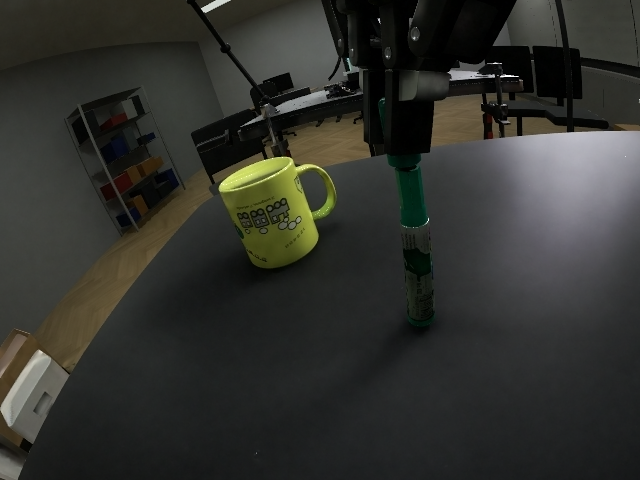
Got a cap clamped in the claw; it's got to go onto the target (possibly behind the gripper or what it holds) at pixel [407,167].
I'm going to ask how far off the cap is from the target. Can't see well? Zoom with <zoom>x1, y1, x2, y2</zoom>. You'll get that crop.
<zoom>340, 120, 440, 220</zoom>
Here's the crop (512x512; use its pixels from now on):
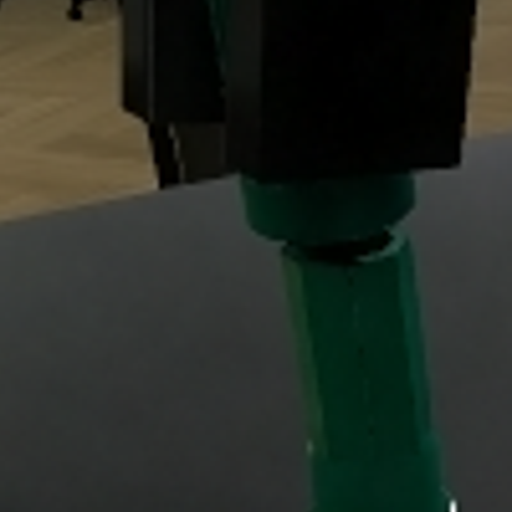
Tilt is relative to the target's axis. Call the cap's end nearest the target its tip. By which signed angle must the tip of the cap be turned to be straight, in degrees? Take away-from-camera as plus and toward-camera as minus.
-5.3°
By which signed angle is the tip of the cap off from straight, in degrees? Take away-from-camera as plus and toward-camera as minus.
+5.3°
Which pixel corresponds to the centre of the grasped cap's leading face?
(329, 206)
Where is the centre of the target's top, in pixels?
(345, 242)
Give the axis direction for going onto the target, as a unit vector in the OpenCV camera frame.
[0.27, 0.81, 0.52]
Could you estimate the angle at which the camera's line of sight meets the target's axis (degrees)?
69.0°
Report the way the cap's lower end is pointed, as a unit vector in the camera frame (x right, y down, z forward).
[0.29, 0.75, 0.59]
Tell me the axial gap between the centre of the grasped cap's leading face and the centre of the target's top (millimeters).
3.4 mm
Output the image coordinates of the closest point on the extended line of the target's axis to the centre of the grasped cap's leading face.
(340, 210)
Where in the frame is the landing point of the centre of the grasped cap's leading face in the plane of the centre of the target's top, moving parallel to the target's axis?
(334, 238)
